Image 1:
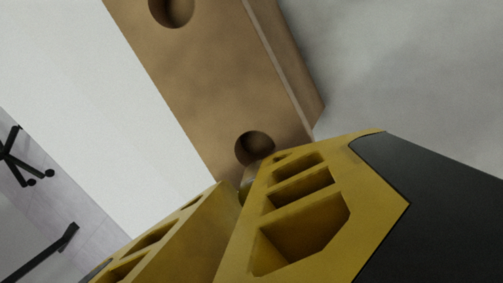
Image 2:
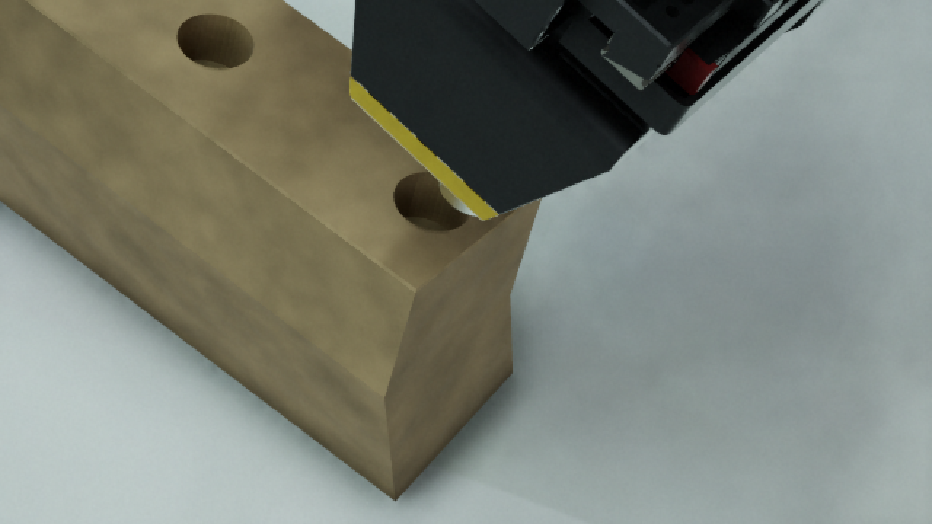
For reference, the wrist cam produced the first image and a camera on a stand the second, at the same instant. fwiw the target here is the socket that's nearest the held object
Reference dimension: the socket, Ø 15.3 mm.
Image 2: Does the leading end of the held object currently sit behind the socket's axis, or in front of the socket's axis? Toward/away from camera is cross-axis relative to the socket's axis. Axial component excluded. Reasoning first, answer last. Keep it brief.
Image 2: leading end at [475, 190], socket at [432, 201]
Image 1: leading end at [264, 178], socket at [254, 150]
Let g be the gap along the axis, d the offset away from image 2's camera, and s the offset to the right in image 2
s ≈ 7.2 mm
In image 2 it looks 4.2 mm out along the axis: 0.7 g + 0.71 d - 0.01 s = 4.2
In image 1 it looks 8.1 mm out along the axis: 0.38 g - 0.87 d + 0.31 s = 8.1
Solving: g = 9.0 mm, d = -2.8 mm
=> in front
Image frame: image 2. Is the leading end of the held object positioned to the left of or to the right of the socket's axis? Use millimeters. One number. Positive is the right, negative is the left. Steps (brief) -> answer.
Leading end at [475, 190], socket at [432, 201]
Gap along the axis ≈ 9.0 mm
Pushed straight in, it lands at [466, 222]
Its miss has a component of 37.8 px to the right
Scale that way ≈ 5.24 px/mm
Offset = 37.8 / 5.24 = 7.2 mm
=> 7.2
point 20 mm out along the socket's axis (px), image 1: [247, 175]
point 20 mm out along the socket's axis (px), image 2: [453, 129]
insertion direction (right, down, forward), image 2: [-0.20, 0.66, 0.72]
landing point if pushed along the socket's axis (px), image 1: [266, 167]
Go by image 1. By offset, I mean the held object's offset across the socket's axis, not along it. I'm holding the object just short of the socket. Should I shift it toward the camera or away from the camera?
I should shift it toward the camera.
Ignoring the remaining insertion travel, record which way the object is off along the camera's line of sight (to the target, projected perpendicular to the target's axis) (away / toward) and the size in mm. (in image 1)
Away, 5.5 mm
